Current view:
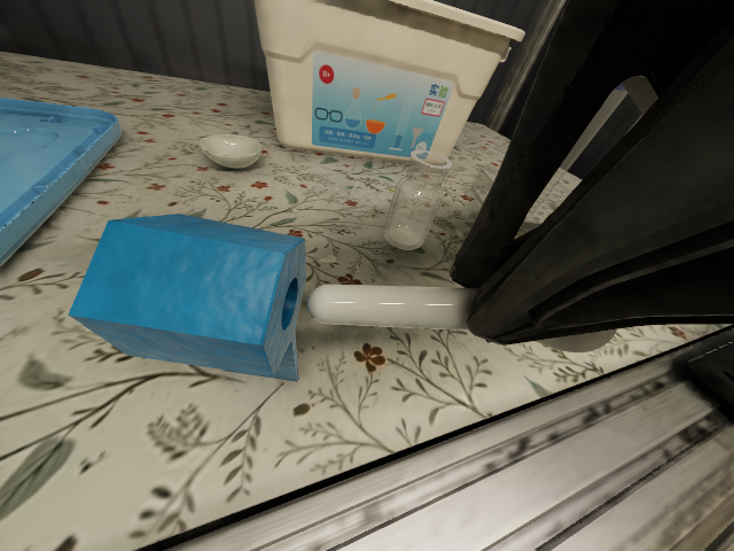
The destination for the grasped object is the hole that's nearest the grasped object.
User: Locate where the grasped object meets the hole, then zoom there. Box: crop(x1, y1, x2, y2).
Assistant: crop(250, 180, 460, 390)
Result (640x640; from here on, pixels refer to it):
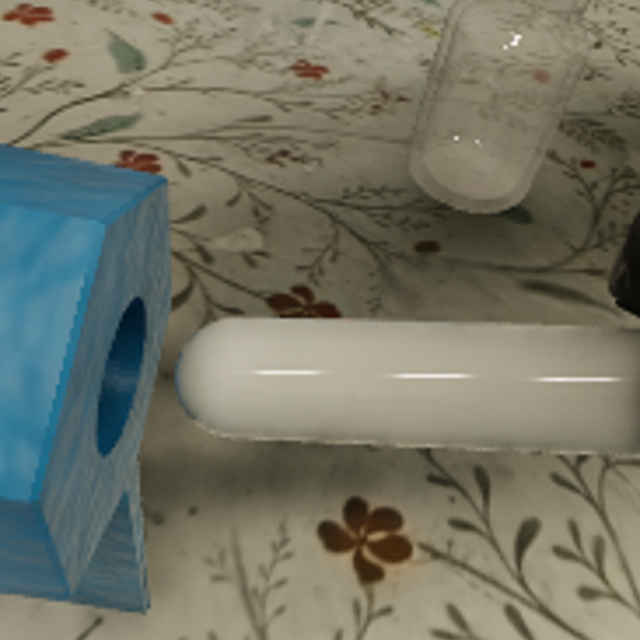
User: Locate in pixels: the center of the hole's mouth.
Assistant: [123, 375]
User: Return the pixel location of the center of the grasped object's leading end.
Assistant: [176, 374]
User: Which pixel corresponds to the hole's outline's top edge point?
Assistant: [140, 297]
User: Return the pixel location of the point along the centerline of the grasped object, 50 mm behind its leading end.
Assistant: [623, 391]
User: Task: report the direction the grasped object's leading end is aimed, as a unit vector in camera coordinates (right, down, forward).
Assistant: [-1.00, -0.04, -0.03]
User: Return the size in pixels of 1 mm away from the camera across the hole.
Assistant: 2.1
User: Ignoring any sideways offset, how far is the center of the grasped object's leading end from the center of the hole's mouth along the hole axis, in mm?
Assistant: 5.1 mm
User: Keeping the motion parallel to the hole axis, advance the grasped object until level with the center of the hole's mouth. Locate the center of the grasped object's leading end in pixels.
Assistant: [129, 366]
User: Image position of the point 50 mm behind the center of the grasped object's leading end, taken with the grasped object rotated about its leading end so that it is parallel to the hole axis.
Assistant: [609, 449]
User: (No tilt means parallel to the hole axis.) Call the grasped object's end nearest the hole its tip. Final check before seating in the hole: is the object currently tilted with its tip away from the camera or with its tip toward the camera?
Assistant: It is tilted with its tip 3.7° away from the camera.
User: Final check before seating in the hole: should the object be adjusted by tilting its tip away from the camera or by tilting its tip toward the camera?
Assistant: It should be adjusted by tilting its tip 3.7° toward the camera.
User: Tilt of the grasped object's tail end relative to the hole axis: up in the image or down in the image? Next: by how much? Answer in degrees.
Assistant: Up, 7.5 deg
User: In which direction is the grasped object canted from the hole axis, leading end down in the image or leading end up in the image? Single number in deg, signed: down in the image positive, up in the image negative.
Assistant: 7.5
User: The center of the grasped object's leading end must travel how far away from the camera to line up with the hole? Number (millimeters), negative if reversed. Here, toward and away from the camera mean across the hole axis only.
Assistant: -2.1
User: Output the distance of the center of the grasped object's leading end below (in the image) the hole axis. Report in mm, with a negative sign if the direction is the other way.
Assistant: -1.1
